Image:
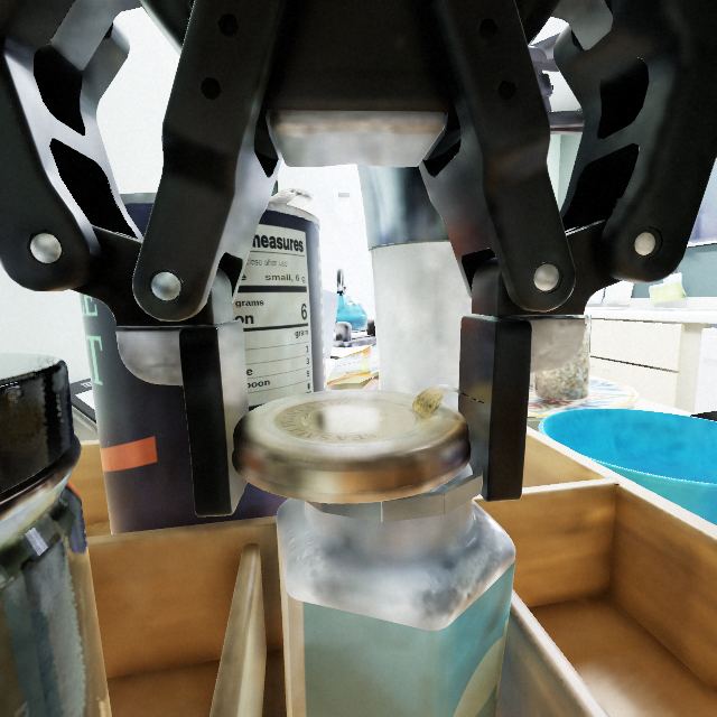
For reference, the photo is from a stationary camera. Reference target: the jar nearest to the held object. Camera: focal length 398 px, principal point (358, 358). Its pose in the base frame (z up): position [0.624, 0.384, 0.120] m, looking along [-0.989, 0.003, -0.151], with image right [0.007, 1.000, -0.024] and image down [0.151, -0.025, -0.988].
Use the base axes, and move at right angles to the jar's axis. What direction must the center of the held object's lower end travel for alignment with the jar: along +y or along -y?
+y

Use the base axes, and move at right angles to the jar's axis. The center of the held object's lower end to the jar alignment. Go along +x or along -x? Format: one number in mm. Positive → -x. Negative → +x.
3.1

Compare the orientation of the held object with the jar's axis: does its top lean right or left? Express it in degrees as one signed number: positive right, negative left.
0

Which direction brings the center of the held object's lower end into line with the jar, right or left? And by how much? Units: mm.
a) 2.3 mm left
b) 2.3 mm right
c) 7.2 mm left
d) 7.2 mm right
d

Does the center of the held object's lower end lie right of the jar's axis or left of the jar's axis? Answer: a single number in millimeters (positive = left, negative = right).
7.2

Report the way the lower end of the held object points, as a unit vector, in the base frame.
[-0.01, -0.01, -1.00]

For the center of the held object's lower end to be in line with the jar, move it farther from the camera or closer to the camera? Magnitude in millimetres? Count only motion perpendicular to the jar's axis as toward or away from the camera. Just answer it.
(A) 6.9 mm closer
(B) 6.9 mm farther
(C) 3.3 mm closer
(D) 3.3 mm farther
D

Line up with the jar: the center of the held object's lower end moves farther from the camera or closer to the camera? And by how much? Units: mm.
Farther, 3.3 mm

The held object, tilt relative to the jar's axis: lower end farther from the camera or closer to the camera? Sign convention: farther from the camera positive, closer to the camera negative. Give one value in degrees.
0

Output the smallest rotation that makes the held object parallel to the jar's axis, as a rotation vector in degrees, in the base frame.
[0, 0, 0]
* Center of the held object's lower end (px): (351, 445)
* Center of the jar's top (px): (384, 452)
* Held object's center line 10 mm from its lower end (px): (350, 400)
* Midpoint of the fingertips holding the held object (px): (361, 500)
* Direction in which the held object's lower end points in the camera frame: [0.02, 0.99, 0.16]
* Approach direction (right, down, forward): [0.02, 0.99, 0.15]
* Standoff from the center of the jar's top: 3.0 mm
